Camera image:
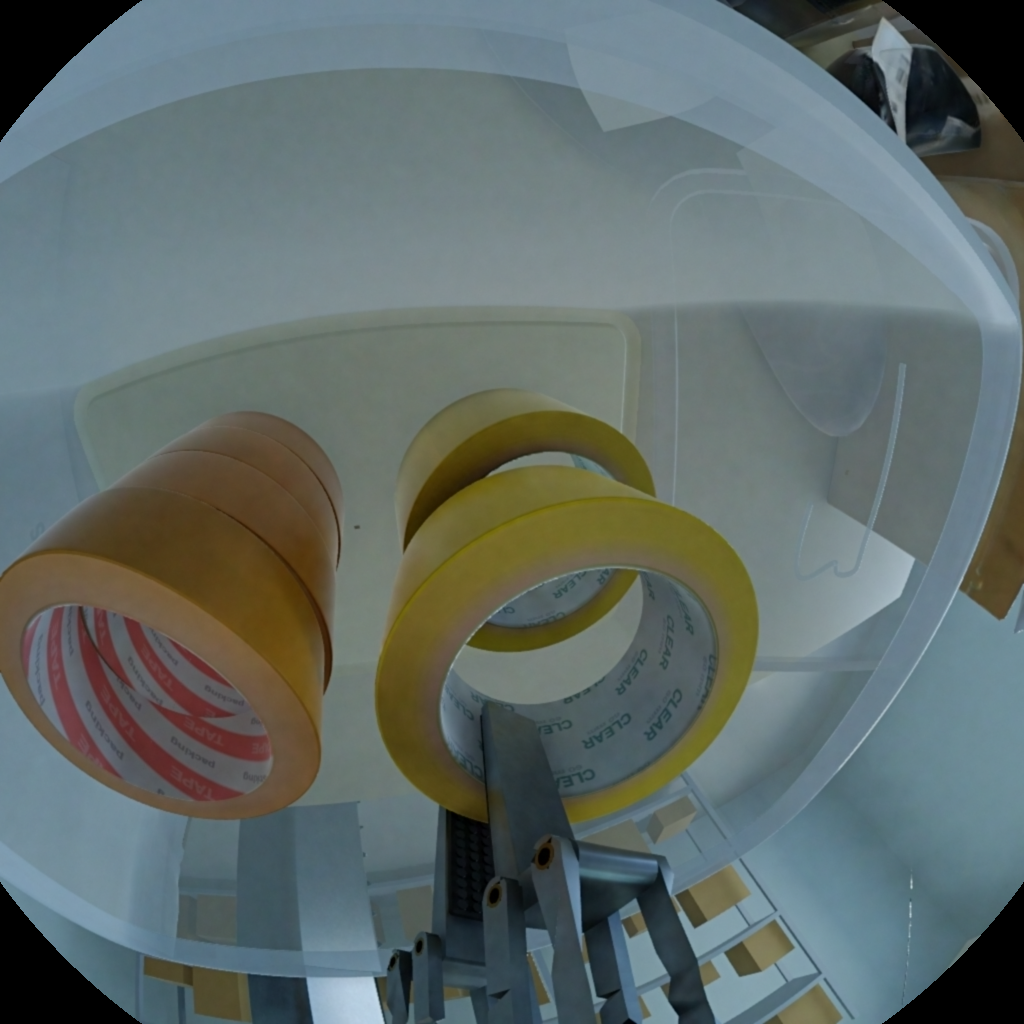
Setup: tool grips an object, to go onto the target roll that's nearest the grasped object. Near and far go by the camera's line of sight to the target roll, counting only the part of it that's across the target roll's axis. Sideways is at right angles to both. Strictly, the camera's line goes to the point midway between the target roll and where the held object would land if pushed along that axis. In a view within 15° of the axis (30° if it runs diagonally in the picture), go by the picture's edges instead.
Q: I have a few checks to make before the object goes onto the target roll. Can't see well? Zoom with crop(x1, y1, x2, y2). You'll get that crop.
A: crop(270, 340, 740, 810)
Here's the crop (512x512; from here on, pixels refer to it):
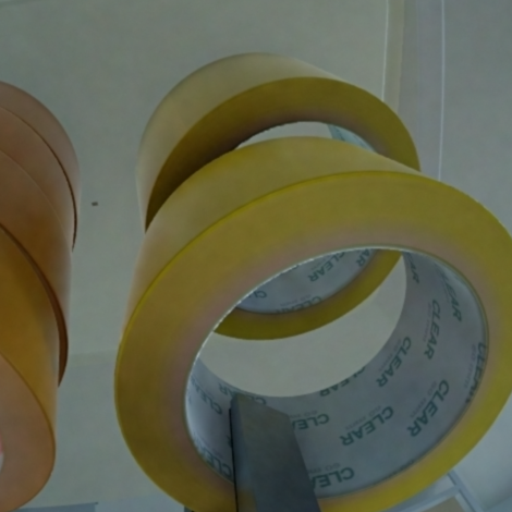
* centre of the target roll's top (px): [296, 226]
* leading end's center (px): [295, 297]
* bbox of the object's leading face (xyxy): [132, 136, 438, 419]
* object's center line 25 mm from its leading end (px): [313, 330]
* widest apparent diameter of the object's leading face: 313 px
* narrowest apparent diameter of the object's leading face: 274 px
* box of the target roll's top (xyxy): [145, 76, 422, 341]
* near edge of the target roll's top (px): [220, 103]
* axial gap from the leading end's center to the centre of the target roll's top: 0.020 m
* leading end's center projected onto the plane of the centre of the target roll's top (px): [278, 267]
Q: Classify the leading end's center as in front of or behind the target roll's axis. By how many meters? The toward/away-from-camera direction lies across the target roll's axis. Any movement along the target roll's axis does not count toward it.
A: 0.012 m behind
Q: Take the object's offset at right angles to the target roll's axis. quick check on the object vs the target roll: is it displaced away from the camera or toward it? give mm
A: away from the camera, 12 mm
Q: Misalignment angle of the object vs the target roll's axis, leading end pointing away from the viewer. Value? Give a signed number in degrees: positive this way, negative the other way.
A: 13.4
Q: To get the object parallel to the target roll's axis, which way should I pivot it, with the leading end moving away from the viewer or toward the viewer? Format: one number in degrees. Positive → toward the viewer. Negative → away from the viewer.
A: 13.4
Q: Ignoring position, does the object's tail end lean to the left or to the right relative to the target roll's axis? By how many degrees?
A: 0.7° left
